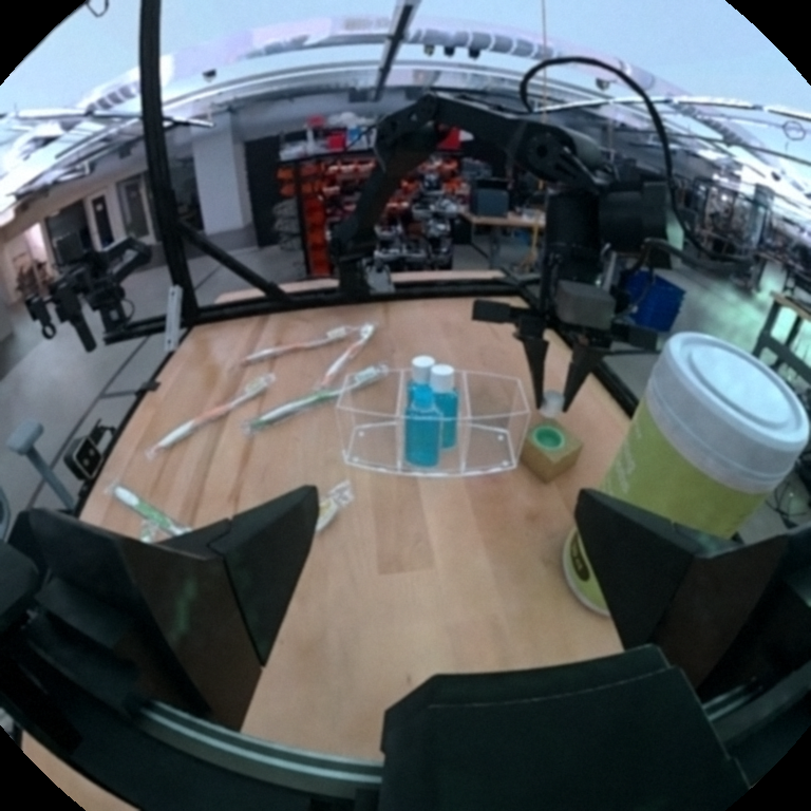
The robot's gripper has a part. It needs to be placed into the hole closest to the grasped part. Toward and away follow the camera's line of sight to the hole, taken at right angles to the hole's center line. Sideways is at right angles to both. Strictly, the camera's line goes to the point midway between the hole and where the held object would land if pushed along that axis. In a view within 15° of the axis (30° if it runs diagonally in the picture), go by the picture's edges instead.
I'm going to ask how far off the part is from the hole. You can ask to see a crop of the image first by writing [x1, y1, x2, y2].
[490, 360, 600, 470]
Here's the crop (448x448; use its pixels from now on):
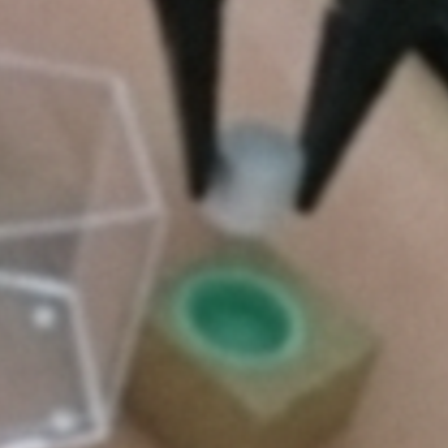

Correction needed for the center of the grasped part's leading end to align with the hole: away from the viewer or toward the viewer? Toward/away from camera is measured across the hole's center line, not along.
toward

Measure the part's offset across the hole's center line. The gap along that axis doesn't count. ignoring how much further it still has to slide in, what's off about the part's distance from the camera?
it's too far

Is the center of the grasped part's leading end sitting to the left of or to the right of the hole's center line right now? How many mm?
left, 7.7 mm

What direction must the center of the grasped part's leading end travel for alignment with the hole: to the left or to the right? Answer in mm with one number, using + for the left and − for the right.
-7.7

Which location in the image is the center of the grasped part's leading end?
[243, 205]

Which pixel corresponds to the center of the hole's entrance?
[239, 316]

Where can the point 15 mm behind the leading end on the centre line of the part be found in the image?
[257, 158]

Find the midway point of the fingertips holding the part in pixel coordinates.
[249, 203]

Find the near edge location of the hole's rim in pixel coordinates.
[227, 352]

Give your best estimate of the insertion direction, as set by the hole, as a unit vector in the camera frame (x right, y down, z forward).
[0.02, 0.78, 0.63]

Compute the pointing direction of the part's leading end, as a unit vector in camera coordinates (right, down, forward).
[0.01, 0.77, 0.63]

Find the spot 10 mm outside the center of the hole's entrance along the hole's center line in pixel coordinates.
[249, 287]

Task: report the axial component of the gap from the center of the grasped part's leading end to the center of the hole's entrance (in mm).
27.5 mm

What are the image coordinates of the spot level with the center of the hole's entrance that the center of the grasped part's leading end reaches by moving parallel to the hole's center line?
[218, 287]
